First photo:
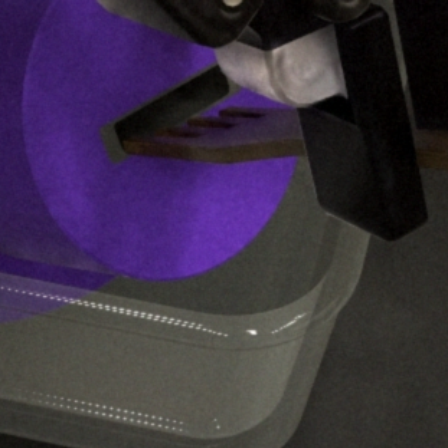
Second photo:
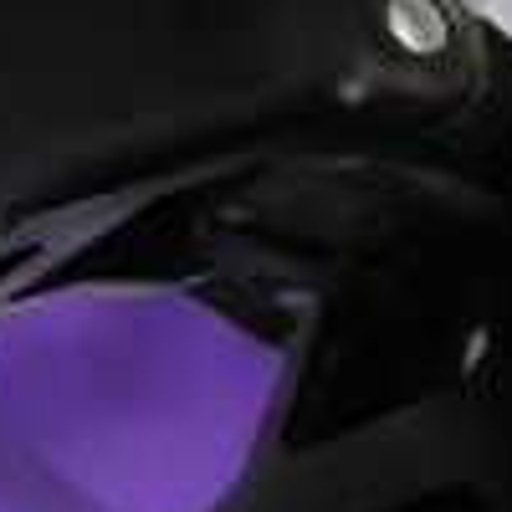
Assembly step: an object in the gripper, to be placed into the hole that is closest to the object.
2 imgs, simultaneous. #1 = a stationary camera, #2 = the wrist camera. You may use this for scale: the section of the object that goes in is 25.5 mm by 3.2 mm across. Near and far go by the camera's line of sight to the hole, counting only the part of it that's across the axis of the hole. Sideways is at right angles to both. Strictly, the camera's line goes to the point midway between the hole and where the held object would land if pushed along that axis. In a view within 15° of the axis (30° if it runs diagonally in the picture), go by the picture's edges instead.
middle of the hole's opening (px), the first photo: [173, 108]
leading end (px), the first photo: [178, 130]
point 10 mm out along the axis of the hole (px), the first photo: [204, 109]
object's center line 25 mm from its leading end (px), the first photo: [237, 134]
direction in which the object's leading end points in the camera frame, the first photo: [-0.49, -0.09, 0.87]
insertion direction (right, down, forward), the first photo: [-0.65, -0.09, 0.76]
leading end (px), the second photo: [241, 264]
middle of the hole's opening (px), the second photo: [207, 281]
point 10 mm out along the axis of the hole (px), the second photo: [239, 255]
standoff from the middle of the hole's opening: 2.7 mm
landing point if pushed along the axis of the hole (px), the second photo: [233, 271]
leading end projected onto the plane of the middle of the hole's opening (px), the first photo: [170, 129]

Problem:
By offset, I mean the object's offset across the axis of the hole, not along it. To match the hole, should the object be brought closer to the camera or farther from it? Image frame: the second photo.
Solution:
Closer

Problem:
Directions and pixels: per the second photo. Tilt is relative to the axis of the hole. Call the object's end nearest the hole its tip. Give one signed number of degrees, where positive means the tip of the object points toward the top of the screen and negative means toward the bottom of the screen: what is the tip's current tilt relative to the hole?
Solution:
11

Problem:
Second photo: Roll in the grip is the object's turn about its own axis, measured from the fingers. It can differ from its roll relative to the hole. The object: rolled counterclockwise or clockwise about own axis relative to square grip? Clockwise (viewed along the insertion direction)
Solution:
clockwise

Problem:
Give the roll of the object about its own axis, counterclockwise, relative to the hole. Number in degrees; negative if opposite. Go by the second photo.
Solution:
-10

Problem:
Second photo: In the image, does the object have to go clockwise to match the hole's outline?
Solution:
No.

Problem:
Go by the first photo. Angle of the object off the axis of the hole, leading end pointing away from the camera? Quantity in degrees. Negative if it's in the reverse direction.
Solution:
11

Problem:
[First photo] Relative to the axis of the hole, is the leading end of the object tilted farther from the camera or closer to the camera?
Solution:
farther

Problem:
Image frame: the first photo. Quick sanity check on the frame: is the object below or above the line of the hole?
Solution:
Below

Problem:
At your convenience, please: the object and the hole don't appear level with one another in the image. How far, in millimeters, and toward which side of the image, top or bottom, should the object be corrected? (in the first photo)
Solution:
Toward the top, 4.2 mm
